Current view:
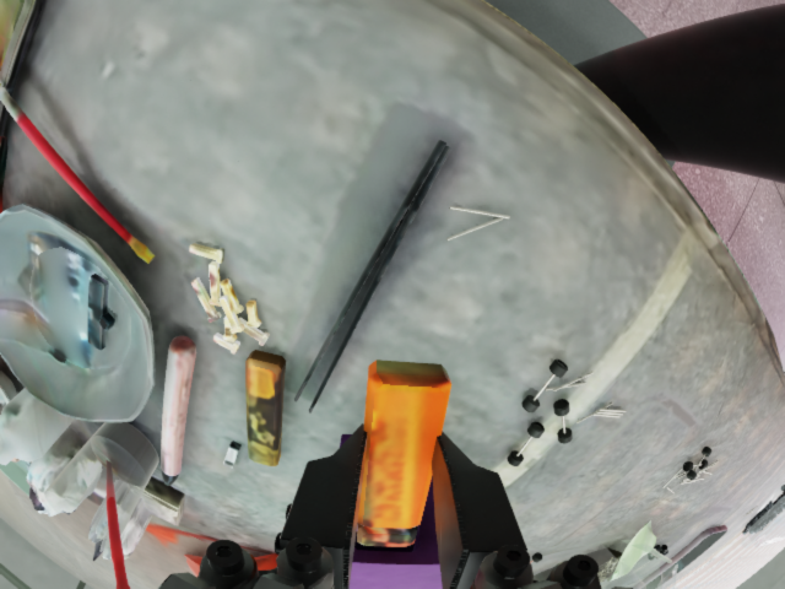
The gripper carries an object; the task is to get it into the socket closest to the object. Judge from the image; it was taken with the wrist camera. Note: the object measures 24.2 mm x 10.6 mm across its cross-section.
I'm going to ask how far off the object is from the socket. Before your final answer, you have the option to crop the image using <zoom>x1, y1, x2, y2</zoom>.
<zoom>260, 340, 500, 580</zoom>
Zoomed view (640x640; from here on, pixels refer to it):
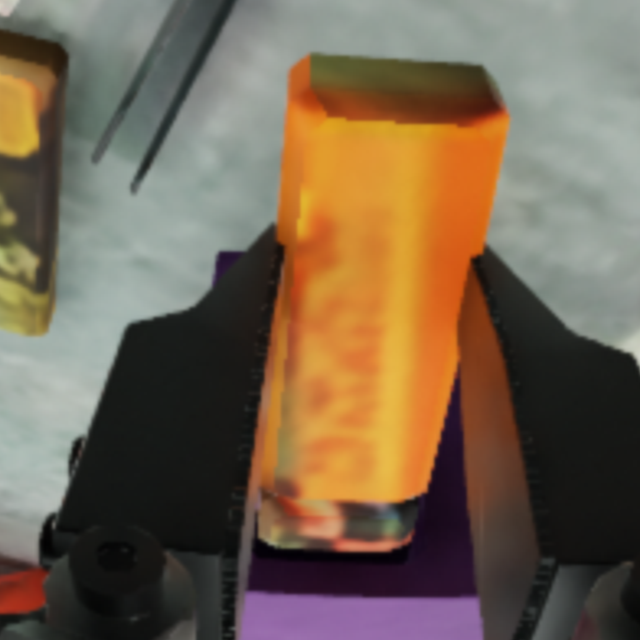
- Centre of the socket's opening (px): [335, 522]
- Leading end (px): [332, 530]
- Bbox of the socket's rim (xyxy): [242, 479, 426, 564]
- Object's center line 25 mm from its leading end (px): [348, 431]
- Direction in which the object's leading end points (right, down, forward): [-0.10, 0.96, 0.27]
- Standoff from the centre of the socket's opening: 2 mm
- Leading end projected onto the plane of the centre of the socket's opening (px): [332, 535]
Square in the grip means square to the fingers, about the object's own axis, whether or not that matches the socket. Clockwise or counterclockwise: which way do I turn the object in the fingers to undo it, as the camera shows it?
clockwise
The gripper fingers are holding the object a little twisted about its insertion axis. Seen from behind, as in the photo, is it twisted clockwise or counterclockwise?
Counterclockwise
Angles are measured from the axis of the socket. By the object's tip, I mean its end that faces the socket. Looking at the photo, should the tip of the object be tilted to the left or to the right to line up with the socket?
To the right.
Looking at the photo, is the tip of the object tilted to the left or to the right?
To the left.
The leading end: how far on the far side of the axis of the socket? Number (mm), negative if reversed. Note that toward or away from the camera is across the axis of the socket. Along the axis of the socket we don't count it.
-2
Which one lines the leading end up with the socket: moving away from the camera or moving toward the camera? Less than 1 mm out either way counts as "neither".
Away
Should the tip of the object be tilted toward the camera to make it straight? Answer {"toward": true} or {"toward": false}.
{"toward": false}
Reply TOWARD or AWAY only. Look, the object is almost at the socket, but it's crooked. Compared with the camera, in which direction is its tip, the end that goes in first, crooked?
TOWARD
